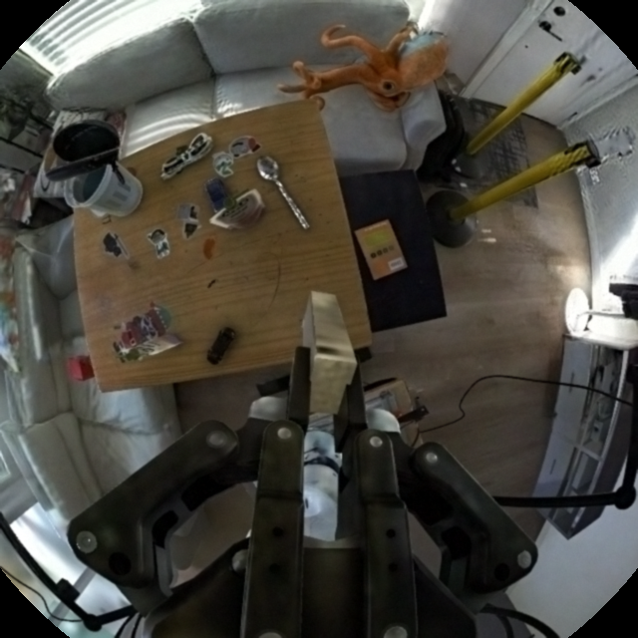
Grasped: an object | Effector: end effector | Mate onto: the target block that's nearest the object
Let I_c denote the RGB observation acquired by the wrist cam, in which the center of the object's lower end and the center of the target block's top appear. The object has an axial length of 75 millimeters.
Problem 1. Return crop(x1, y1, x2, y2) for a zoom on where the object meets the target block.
crop(250, 220, 450, 420)
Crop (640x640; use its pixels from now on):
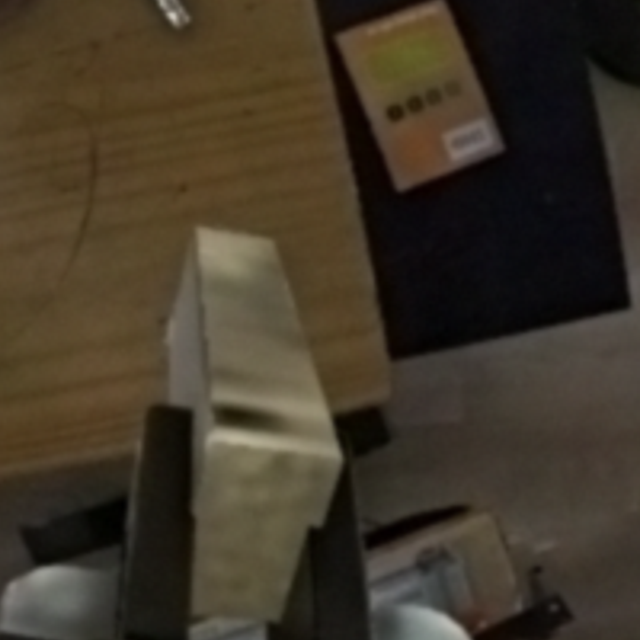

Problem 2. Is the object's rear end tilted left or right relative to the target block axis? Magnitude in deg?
right, 2 degrees

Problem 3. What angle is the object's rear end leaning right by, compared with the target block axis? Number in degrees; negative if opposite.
2

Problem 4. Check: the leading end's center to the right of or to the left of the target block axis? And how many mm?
0 mm

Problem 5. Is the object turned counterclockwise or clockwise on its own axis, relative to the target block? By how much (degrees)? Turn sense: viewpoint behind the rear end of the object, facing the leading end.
counterclockwise, 5 degrees

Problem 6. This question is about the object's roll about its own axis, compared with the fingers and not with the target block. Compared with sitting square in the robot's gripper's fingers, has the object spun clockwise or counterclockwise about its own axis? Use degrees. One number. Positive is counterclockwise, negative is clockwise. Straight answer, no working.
-1

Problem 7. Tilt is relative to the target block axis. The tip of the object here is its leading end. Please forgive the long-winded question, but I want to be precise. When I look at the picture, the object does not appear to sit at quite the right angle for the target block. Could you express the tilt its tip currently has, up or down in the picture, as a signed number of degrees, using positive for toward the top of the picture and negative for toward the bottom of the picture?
+19°

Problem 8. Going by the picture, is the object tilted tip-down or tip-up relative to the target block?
tip-up

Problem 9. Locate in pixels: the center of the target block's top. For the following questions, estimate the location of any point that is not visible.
(218,292)

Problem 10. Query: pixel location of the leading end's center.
(219,293)

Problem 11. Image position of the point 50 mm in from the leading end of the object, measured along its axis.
(239,432)

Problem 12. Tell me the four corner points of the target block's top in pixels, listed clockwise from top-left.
(198,218), (274,240), (238,365), (162,343)

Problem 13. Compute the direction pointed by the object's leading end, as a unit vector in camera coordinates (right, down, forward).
[-0.05, -0.40, 0.91]

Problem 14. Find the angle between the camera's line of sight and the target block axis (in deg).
3 degrees

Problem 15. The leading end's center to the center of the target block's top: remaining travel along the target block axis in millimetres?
Hard to tell from nearly end-on: roughly 0 to 9 mm. A look from the side would settle it.

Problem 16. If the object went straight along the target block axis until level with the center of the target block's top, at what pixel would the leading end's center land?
(219,292)
